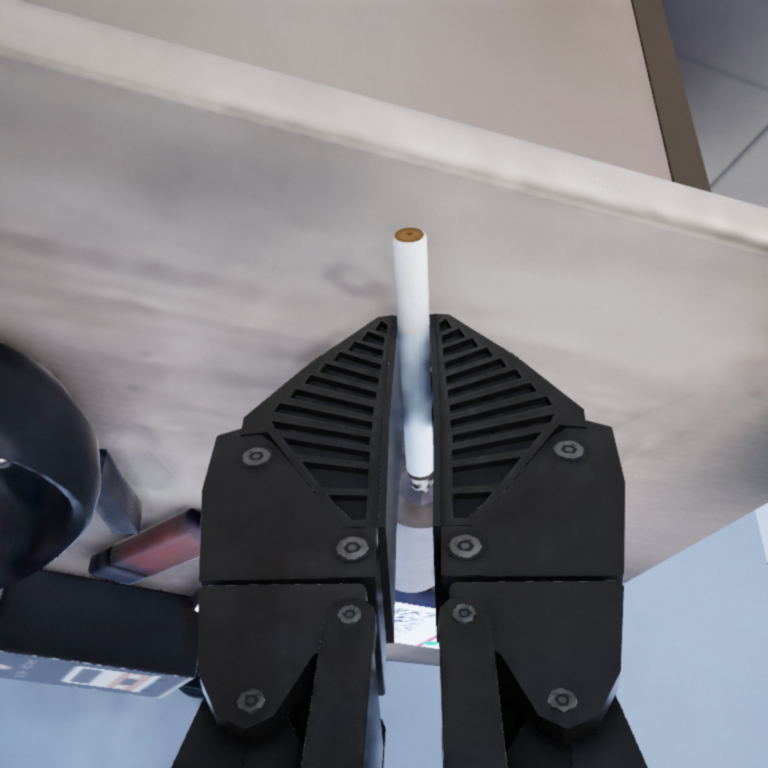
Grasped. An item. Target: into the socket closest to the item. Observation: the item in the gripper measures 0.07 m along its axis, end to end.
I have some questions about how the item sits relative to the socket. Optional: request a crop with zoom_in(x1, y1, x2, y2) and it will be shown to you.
zoom_in(340, 350, 510, 520)
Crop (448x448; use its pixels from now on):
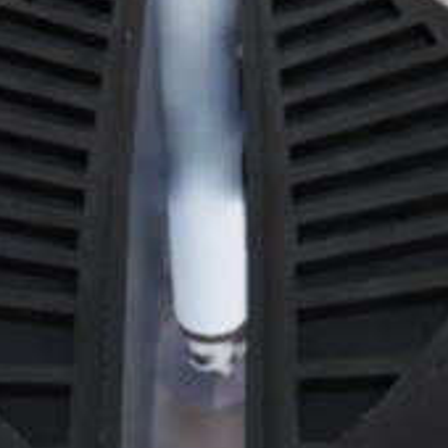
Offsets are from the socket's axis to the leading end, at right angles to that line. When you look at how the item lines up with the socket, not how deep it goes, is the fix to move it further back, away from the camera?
Yes
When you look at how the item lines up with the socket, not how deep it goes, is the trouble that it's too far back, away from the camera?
No
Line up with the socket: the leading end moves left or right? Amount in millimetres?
left, 0.6 mm
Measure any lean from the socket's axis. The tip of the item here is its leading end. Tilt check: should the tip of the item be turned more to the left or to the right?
left
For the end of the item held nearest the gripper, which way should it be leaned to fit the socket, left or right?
right
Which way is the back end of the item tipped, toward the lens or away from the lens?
Away from the lens
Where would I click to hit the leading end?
(214, 363)
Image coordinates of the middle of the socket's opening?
(208, 355)
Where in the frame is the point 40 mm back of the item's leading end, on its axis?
(198, 23)
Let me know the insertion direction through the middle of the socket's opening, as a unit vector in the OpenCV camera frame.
[-0.02, 0.53, 0.84]
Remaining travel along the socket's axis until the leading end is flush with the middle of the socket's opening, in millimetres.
2.5 mm
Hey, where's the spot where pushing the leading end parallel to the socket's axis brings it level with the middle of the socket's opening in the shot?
(212, 375)
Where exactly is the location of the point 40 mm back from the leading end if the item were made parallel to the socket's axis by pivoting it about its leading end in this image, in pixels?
(242, 141)
